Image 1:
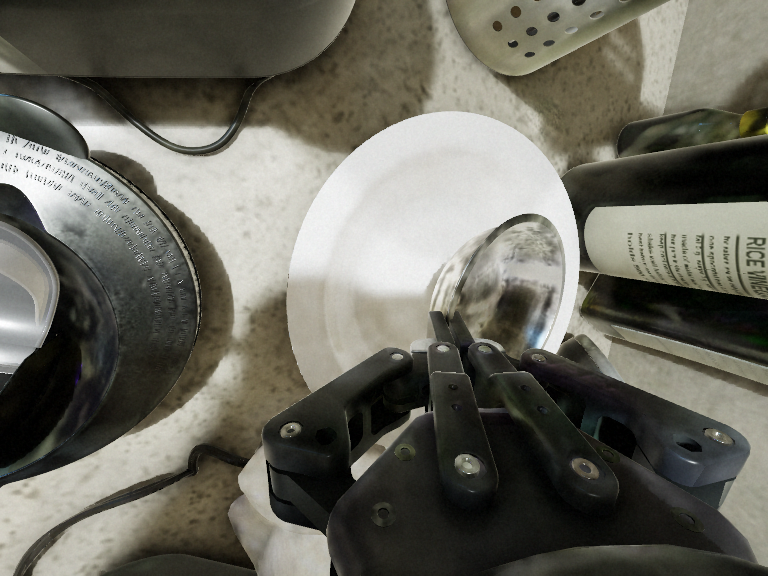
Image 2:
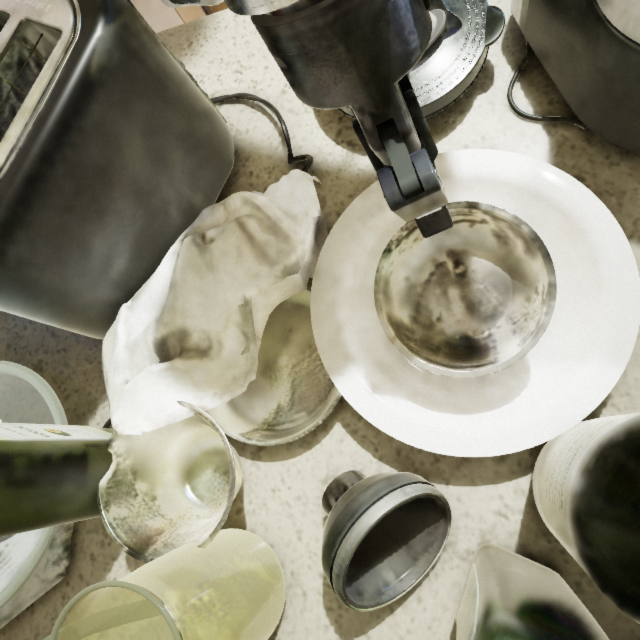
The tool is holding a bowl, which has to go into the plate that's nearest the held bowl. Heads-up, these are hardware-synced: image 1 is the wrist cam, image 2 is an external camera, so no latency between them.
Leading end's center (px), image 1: (470,298)
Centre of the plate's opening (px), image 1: (461,296)
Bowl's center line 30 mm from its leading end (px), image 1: (511,313)
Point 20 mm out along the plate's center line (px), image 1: (480,302)
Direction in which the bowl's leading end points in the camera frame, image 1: [-0.58, -0.26, 0.77]
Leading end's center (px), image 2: (462,291)
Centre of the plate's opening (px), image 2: (462,293)
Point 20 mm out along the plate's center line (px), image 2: (462,285)
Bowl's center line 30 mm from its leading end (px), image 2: (460,290)
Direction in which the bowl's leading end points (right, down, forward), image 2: [0.30, -0.03, 0.95]
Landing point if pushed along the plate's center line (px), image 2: (463,294)
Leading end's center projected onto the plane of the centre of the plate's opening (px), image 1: (462,295)
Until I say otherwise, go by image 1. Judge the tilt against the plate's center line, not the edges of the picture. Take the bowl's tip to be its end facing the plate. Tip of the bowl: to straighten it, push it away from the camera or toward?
Away
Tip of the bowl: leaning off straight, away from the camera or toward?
Toward
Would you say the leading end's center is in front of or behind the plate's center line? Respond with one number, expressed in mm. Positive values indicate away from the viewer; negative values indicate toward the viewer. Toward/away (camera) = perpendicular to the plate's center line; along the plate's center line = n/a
0.8
